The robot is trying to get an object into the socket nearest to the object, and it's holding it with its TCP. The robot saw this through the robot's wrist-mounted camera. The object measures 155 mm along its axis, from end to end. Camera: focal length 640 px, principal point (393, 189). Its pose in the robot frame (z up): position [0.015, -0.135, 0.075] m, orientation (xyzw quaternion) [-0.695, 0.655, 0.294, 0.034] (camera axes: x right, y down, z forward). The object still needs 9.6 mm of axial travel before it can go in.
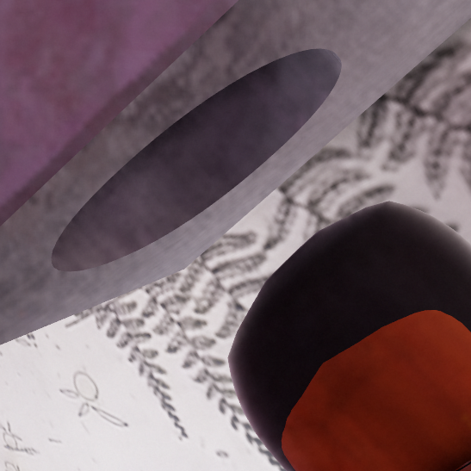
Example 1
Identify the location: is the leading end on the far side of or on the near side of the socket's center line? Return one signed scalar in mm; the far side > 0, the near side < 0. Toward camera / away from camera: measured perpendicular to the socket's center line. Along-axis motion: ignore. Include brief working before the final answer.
Leading end at (292, 256), socket at (212, 163)
Gap along the axis ≈ 9.6 mm
Pushed straight in, it lands at (217, 165)
Its miss has a component of 5.1 px to the far side
Scale that way ≈ 3.02 px/mm
Offset = 5.1 / 3.02 = 1.7 mm
Final answer: 1.7
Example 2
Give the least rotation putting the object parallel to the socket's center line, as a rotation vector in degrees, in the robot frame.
[-3, 3, -3]
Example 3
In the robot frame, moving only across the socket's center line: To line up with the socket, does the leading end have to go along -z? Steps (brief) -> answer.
Move right ≈ -0.2 mm, along [0.49, -0.51, -0.71]
Move to the far side ≈ -1.7 mm, along [-0.49, 0.51, -0.71]
z: -0.2 × -0.71 + -1.7 × -0.71 = 1.3 mm
Final answer: No
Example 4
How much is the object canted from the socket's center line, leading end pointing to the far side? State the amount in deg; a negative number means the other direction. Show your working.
If it were straight, the object would be seen about 87° from end-on
It's seen about 87° from end-on
Its back end leans 87 - 87 = 0°
Final answer: 0
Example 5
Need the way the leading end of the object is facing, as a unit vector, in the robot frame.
[0.68, 0.73, 0.06]
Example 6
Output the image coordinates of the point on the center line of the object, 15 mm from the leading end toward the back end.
(422, 390)
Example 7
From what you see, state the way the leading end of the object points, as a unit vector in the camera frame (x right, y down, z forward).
[-0.70, -0.71, 0.01]
